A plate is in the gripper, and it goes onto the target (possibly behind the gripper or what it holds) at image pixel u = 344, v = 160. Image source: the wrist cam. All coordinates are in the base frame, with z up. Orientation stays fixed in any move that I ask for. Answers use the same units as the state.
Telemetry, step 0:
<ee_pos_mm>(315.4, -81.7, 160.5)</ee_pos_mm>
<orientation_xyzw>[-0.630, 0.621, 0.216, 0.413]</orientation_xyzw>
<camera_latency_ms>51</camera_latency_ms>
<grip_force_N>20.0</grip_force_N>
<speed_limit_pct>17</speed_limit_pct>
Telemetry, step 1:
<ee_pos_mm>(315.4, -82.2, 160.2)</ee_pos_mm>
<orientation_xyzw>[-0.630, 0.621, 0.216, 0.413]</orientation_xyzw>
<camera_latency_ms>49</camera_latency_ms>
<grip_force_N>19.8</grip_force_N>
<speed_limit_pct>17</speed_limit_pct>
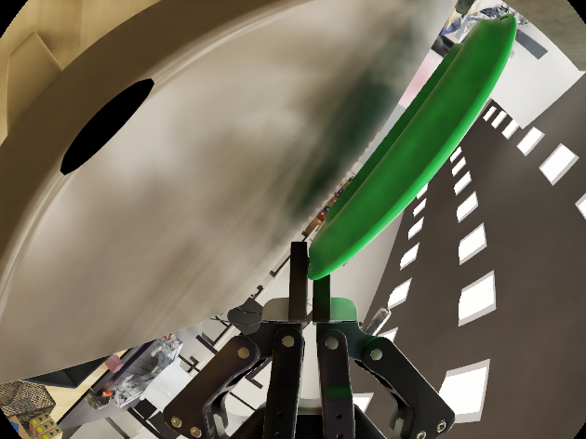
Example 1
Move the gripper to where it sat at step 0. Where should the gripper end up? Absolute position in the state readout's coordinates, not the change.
(315.4, -81.7, 160.5)
